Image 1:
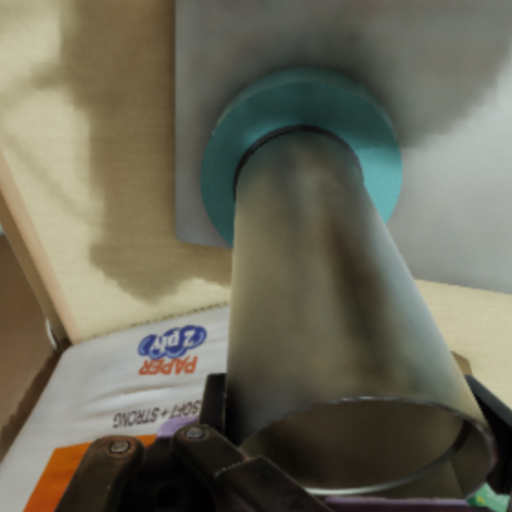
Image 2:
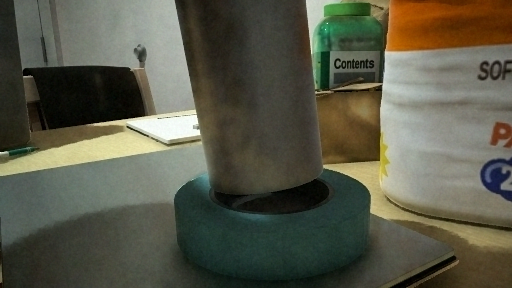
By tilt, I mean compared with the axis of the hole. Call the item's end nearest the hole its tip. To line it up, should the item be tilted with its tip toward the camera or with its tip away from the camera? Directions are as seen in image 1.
Tilt it 3° with its tip toward the camera.

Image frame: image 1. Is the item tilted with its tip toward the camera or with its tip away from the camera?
It's tilted 3° with its tip away from the camera.

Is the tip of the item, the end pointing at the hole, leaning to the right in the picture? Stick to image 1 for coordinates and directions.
No

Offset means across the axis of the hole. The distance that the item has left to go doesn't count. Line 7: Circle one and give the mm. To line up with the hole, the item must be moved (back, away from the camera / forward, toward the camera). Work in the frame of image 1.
Back, away from the camera, 4 mm

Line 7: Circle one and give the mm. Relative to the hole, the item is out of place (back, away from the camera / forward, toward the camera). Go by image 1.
Forward, toward the camera, 4 mm

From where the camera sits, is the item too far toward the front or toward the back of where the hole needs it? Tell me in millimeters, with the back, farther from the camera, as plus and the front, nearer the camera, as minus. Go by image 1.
-4 mm
